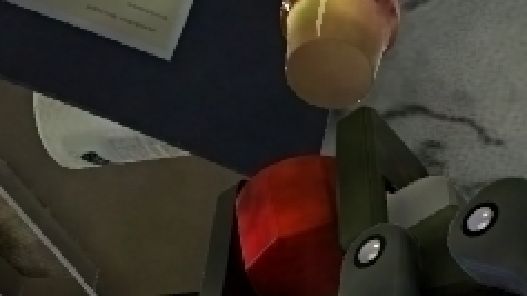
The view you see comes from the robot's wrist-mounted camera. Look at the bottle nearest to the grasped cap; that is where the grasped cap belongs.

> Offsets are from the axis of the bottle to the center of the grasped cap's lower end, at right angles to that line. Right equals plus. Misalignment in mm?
-0.8 mm
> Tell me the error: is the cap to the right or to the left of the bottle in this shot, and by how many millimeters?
To the left, 0.8 millimeters
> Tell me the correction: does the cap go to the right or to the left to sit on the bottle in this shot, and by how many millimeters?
To the right, 0.8 millimeters
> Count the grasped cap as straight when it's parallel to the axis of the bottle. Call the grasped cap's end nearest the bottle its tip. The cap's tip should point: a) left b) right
b
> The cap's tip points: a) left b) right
a
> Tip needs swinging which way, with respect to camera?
Away from the camera.
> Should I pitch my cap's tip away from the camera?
Yes.
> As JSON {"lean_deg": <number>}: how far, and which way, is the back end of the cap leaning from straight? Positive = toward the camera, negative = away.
{"lean_deg": -8.0}
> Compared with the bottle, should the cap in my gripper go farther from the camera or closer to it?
It should go closer to the camera.
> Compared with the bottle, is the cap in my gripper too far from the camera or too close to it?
It's too far from the camera.
